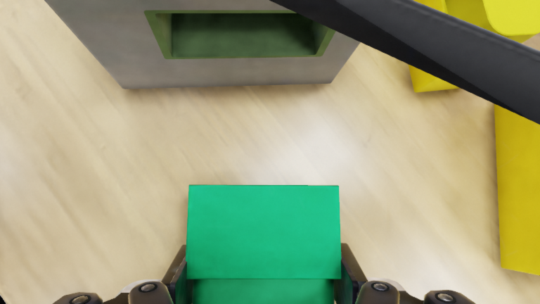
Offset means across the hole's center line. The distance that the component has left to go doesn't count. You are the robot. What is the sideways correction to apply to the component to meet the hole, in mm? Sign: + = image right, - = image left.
-3.1 mm

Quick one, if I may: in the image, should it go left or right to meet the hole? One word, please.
left

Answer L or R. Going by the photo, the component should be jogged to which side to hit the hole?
L

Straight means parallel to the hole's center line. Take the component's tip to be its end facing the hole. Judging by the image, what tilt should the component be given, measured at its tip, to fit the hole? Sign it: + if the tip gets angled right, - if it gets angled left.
-4°

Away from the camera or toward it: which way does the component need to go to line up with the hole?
toward

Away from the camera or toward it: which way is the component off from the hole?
away

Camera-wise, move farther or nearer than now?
Nearer
